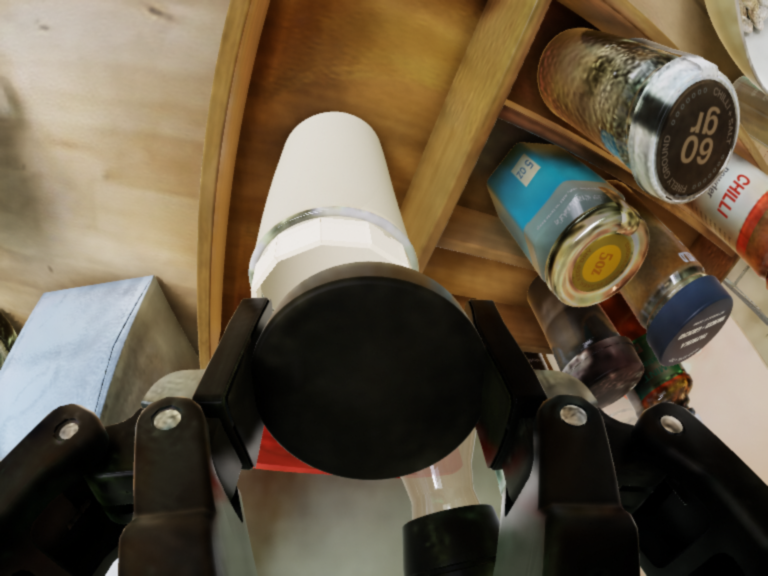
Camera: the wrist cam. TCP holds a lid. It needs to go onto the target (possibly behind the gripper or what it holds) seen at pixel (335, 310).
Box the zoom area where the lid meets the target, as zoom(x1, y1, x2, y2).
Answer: zoom(190, 90, 570, 470)
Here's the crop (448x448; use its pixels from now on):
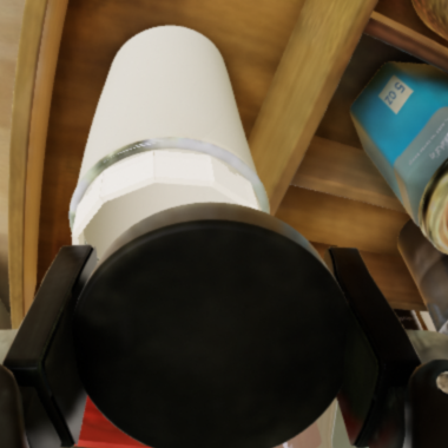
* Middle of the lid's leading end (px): (211, 325)
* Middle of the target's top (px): (171, 260)
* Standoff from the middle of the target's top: 17 mm
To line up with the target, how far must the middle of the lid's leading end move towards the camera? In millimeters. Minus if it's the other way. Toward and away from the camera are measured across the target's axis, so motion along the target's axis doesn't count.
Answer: 2
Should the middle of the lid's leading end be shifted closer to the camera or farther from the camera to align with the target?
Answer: Closer
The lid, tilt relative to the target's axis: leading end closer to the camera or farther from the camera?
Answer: Farther
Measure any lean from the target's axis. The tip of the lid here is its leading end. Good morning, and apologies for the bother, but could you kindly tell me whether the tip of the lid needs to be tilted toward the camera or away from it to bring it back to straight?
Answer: Toward
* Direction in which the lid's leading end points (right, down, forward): [-0.05, -0.29, 0.96]
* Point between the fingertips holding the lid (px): (210, 278)
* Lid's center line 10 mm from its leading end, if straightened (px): (217, 368)
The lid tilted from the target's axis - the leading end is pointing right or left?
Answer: Right
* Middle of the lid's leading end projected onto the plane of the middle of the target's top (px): (203, 264)
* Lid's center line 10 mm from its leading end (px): (212, 352)
